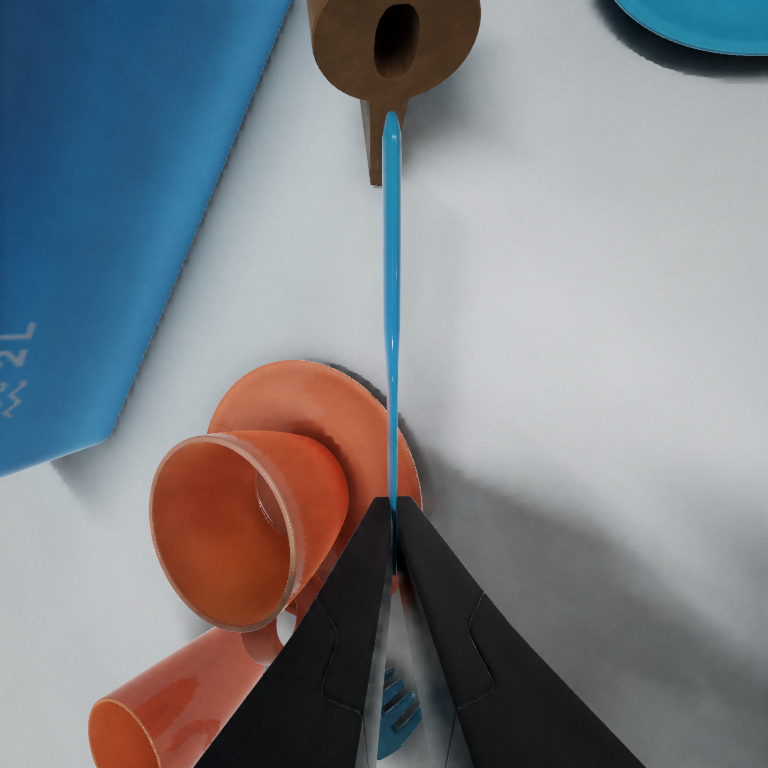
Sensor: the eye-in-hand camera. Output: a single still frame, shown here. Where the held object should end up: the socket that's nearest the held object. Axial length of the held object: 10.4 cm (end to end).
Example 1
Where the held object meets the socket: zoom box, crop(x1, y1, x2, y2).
crop(170, 0, 630, 460)
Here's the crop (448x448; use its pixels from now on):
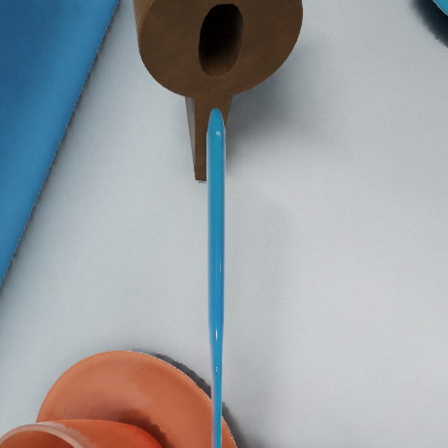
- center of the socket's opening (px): [220, 43]
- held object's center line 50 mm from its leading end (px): [215, 346]
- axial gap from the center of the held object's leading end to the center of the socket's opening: 10 mm
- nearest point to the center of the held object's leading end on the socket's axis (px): [226, 96]
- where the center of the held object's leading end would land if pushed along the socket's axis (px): [209, 62]
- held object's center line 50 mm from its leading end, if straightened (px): [244, 346]

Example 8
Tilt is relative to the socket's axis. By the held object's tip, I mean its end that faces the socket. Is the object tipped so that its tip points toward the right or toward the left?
Its tip points toward the right.

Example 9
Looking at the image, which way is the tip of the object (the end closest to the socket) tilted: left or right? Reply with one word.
right

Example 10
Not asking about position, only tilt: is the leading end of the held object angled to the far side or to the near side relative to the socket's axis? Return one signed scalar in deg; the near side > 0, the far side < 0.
9

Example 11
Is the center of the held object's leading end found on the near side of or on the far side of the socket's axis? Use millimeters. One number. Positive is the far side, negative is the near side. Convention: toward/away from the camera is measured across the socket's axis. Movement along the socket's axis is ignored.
4
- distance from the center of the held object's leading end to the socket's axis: 5 mm
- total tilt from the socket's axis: 12 degrees
